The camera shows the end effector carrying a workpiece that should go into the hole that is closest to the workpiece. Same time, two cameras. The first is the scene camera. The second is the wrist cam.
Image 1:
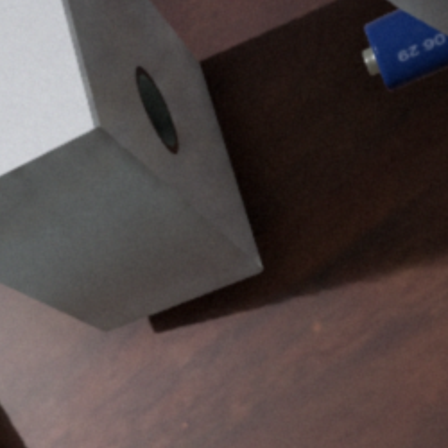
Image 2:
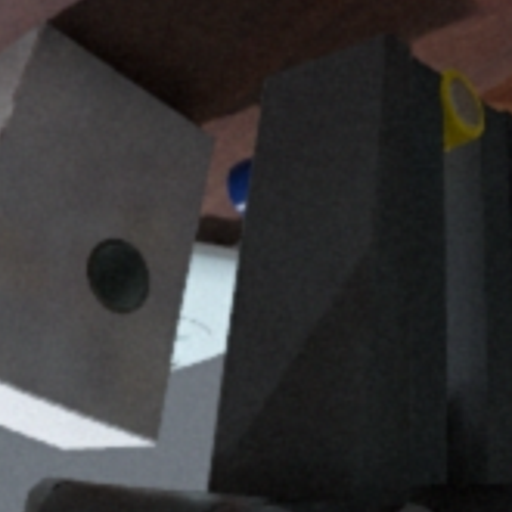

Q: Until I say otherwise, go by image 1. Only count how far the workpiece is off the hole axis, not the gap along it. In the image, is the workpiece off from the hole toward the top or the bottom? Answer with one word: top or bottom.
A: bottom

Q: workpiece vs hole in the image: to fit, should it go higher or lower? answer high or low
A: high

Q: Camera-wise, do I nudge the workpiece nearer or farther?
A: nearer

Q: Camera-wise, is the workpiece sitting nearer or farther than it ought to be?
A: farther

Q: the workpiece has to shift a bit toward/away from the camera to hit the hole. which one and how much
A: toward, 7.7 mm
